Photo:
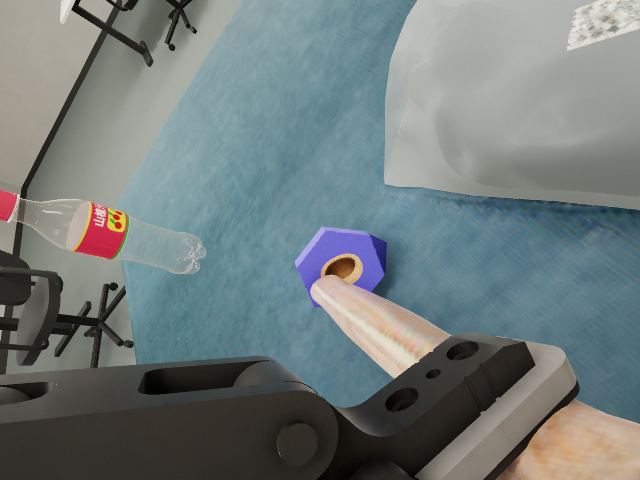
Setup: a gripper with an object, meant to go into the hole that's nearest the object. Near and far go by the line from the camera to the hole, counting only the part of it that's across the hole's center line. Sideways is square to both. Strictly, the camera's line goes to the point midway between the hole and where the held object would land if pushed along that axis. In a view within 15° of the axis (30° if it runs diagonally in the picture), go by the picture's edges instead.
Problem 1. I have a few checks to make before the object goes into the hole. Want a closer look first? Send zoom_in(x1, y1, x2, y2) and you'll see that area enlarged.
zoom_in(240, 210, 420, 390)
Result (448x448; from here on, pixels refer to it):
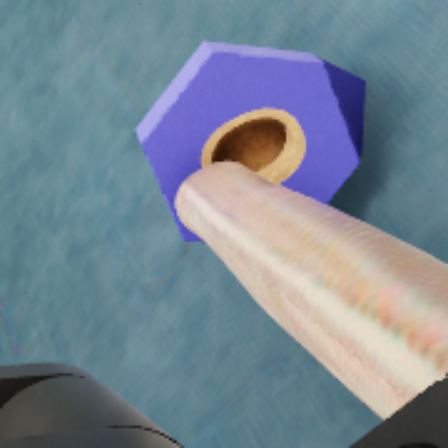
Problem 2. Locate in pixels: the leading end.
(215, 196)
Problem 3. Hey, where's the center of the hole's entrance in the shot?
(253, 153)
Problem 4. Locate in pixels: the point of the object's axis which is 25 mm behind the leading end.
(230, 207)
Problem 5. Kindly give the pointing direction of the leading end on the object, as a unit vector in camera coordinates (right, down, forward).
[-0.16, 0.00, 0.99]
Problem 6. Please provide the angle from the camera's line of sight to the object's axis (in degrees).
12
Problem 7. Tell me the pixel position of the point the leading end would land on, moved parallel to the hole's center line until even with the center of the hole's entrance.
(213, 192)
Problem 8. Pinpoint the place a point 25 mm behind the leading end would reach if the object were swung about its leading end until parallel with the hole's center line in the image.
(231, 226)
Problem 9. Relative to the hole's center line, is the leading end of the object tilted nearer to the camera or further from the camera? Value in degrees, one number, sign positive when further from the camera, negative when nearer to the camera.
12
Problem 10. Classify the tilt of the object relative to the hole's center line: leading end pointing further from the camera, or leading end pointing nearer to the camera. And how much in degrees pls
12 deg further
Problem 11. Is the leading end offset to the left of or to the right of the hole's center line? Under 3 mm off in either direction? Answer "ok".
left
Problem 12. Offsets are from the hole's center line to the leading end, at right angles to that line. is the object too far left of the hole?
yes
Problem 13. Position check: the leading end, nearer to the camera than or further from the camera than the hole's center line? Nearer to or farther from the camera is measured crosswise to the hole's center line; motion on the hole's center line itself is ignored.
further
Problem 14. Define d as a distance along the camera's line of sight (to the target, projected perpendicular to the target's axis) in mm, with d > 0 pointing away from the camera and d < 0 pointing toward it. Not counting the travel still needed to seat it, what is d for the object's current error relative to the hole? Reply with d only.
4
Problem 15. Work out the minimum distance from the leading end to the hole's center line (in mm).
19
